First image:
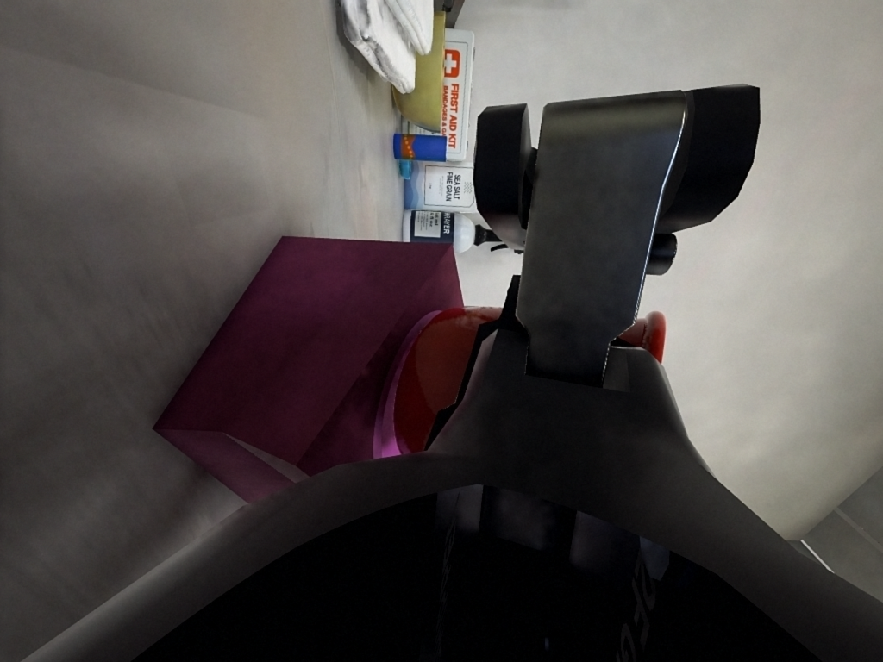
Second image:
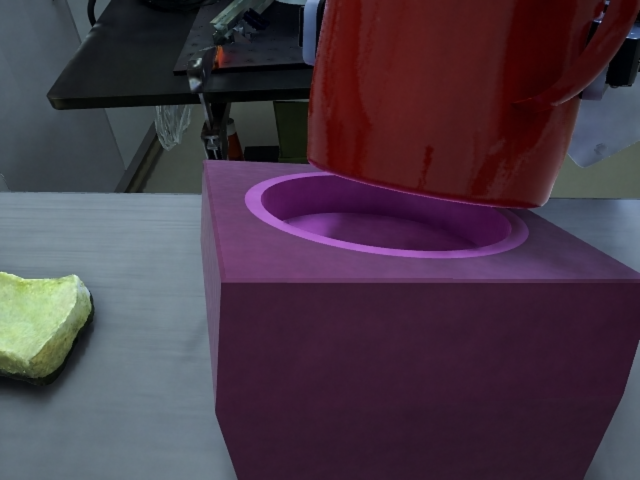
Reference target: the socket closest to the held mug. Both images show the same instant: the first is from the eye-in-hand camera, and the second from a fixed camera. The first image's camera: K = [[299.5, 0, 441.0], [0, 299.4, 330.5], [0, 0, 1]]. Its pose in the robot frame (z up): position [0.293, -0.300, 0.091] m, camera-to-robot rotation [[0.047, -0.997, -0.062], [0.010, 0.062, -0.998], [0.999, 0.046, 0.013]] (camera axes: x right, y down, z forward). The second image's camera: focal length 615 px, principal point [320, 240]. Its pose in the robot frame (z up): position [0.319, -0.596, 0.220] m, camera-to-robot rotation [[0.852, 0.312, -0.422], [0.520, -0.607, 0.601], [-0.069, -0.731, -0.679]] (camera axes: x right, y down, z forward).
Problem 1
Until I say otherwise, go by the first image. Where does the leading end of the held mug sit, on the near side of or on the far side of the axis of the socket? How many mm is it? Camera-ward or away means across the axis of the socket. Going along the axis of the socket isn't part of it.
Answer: 7.5 mm to the near side
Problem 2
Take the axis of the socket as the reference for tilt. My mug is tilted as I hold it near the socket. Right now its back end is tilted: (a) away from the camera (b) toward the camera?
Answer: b
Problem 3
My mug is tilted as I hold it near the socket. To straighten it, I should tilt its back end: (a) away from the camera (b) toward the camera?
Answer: a
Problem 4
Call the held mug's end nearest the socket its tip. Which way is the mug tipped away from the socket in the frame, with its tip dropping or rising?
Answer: rising
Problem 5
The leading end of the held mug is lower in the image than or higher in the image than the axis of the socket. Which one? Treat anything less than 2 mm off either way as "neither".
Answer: higher
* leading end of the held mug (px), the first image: [443, 385]
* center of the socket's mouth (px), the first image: [428, 399]
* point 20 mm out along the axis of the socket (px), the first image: [464, 408]
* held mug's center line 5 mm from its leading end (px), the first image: [451, 388]
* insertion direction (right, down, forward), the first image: [-0.90, -0.14, 0.40]
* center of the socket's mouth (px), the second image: [383, 206]
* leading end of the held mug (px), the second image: [420, 183]
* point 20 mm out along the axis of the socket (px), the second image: [391, 146]
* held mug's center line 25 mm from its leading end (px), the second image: [436, 106]
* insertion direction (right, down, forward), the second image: [-0.09, 0.94, 0.33]
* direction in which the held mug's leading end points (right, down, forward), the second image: [-0.17, 0.96, 0.22]
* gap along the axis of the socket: 9.1 mm
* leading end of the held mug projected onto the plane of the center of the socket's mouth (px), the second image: [416, 210]
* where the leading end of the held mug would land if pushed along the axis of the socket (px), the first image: [427, 382]
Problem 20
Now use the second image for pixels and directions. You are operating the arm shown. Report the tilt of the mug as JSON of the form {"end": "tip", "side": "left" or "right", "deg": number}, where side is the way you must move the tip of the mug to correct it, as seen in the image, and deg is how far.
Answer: {"end": "tip", "side": "right", "deg": 3}
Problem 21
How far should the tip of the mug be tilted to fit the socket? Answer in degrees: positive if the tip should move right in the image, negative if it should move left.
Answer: +3°
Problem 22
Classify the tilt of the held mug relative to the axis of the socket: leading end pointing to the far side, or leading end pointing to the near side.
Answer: near side
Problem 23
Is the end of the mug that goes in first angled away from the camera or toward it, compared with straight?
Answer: toward
